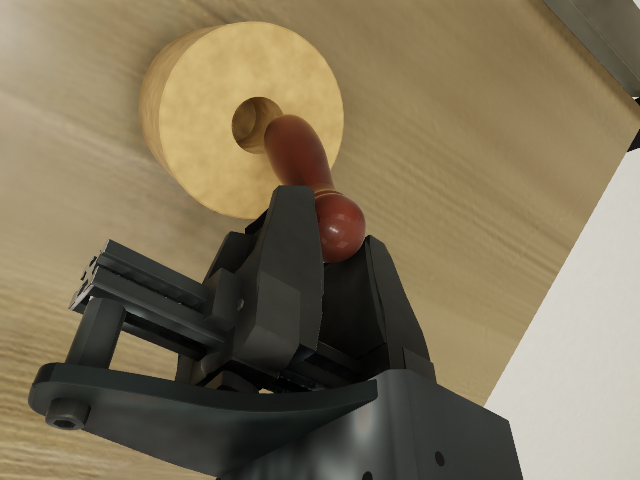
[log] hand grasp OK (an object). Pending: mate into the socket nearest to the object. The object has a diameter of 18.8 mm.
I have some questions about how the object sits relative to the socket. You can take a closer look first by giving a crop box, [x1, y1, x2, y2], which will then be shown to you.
[190, 0, 480, 290]
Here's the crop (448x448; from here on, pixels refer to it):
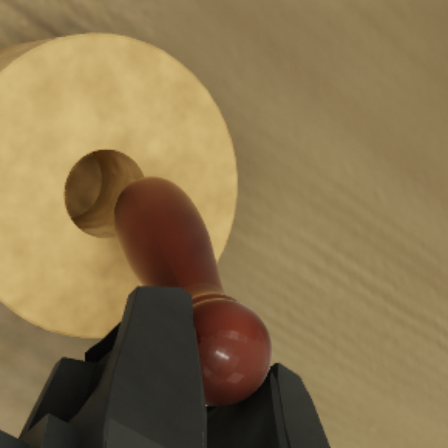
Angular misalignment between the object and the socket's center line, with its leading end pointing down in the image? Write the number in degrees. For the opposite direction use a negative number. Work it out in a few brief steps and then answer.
Leading end at [149, 209]
50 mm back along its center line: [199, 314]
If it were straight, that would be at [256, 247]
The difference has a component of 81.8 px down in the image
At about 5.6 px/mm, that's 81.8 / 5.6 = 14.6 mm
Its tail end leans asin(14.6 / 50) = 17° that way, so its leading end points up in the image
Final answer: -17
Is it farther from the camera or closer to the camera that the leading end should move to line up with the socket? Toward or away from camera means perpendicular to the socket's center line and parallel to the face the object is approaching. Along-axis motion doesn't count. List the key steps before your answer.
Leading end at [149, 209], socket at [106, 194]
Gap along the axis ≈ 6.4 mm
Pushed straight in, it lands at [139, 206]
Its miss has a component of 34.9 px farther from the camera
Scale that way ≈ 4.01 px/mm
Offset = 34.9 / 4.01 = 8.7 mm
Final answer: Closer
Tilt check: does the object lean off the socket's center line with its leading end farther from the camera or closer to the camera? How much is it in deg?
Farther, 6°
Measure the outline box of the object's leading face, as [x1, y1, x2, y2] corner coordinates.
[113, 174, 185, 243]
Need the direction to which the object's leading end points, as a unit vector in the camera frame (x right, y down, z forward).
[-0.23, -0.54, 0.81]
